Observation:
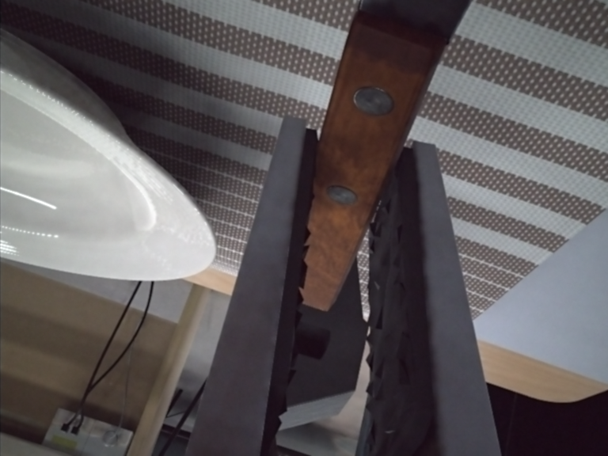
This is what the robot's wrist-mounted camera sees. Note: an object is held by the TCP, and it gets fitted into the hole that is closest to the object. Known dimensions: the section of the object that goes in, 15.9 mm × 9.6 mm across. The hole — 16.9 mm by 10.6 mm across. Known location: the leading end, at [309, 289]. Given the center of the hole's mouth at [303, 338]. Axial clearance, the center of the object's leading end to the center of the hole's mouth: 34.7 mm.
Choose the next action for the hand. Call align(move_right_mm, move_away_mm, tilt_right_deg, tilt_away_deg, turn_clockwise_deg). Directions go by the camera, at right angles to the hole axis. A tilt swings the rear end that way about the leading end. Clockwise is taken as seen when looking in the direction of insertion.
align(2.7, -0.8, -1, 3, -3)
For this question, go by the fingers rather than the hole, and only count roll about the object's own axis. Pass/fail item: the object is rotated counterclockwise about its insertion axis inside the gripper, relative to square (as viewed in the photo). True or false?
False
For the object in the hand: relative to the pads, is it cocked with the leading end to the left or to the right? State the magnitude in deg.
right, 1.2 deg
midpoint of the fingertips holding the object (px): [345, 183]
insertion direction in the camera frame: [-0.12, 0.50, 0.86]
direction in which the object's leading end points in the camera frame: [-0.12, 0.44, 0.89]
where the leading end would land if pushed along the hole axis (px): [296, 333]
